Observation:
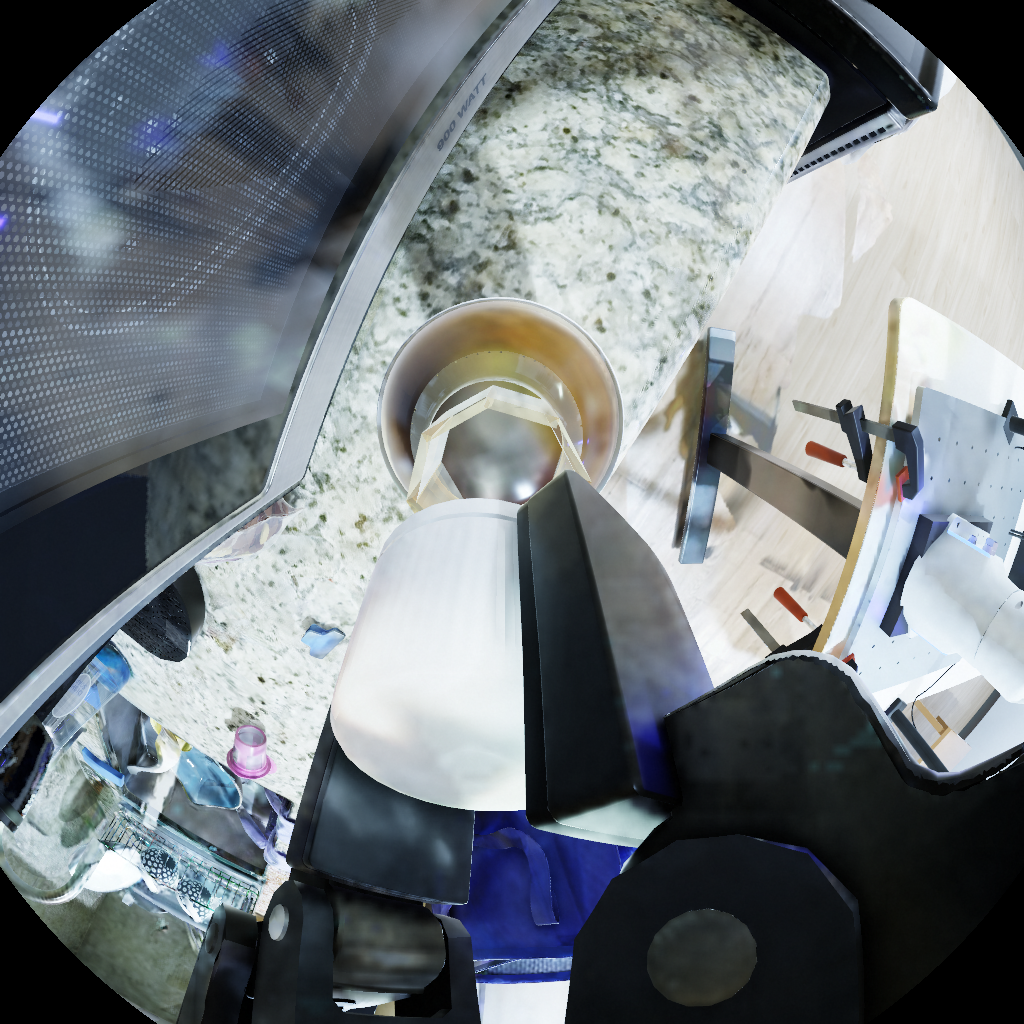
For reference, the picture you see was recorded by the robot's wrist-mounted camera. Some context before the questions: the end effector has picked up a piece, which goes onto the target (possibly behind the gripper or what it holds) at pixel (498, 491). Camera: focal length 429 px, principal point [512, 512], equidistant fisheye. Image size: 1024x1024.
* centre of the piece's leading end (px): [483, 596]
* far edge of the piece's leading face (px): [477, 666]
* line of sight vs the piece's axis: 41.1 deg
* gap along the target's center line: 4.4 mm
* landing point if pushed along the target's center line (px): [485, 580]
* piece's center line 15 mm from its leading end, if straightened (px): [476, 668]

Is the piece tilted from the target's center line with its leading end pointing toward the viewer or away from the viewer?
toward

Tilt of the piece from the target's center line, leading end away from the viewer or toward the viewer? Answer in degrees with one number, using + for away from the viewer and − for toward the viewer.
-9.0

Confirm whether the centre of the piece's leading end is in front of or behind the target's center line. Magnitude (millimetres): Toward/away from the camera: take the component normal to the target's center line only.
13.7 mm behind

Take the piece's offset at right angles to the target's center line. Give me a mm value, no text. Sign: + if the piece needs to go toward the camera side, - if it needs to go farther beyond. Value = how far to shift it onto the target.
13.7
